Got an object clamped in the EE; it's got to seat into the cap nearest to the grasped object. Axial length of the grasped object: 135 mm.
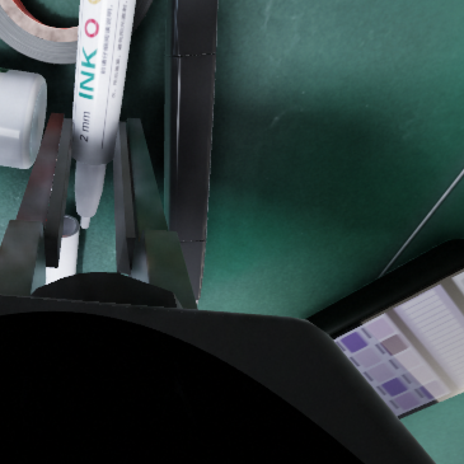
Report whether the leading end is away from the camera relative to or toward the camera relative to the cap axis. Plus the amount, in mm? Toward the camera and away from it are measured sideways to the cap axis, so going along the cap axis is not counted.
10 mm toward
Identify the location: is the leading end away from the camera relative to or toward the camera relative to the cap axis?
Toward
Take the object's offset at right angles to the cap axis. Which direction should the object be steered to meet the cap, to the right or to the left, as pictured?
It should be steered to the left.
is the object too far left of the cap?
no
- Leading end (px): [84, 227]
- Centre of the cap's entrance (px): [62, 225]
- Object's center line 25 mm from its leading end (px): [90, 172]
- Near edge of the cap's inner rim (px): [61, 234]
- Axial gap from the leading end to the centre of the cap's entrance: 8 mm
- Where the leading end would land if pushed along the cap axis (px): [83, 244]
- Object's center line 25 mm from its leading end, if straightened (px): [88, 172]
